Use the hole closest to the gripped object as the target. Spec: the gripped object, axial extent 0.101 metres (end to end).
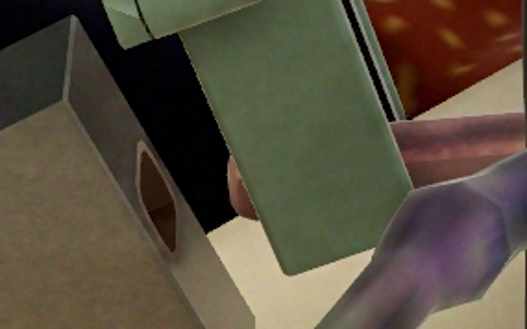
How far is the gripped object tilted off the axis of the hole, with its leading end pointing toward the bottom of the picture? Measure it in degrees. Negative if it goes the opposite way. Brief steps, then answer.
Leading end at [227, 180]
30 mm back along its center line: [419, 162]
If it were straight, that would be at [400, 97]
The difference has a component of 67.8 px toward the bottom of the picture
At about 6.47 px/mm, that's 67.8 / 6.47 = 10.5 mm
Its rear end leans asin(10.5 / 30) = 20° that way, so its leading end points toward the top of the picture
So: -20
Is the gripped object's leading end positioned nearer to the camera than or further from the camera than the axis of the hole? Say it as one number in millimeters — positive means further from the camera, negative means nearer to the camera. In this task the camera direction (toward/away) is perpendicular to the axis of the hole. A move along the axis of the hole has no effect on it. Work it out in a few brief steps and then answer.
Leading end at [227, 180], hole at [158, 200]
Gap along the axis ≈ 11.2 mm
Pushed straight in, it lands at [164, 211]
Its miss has a component of 1.1 px further from the camera
Scale that way ≈ 1.38 px/mm
Offset = 1.1 / 1.38 = 0.8 mm
So: 0.8
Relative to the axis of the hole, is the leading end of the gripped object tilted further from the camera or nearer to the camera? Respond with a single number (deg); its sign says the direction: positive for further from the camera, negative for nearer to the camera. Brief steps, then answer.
If it were straight, the gripped object would be seen about 79° from end-on
It's seen about 90° from end-on
Its rear end leans 90 - 79 = 11° further from the camera, so its leading end points nearer to the camera
So: -11
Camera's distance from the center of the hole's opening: 47.6 cm
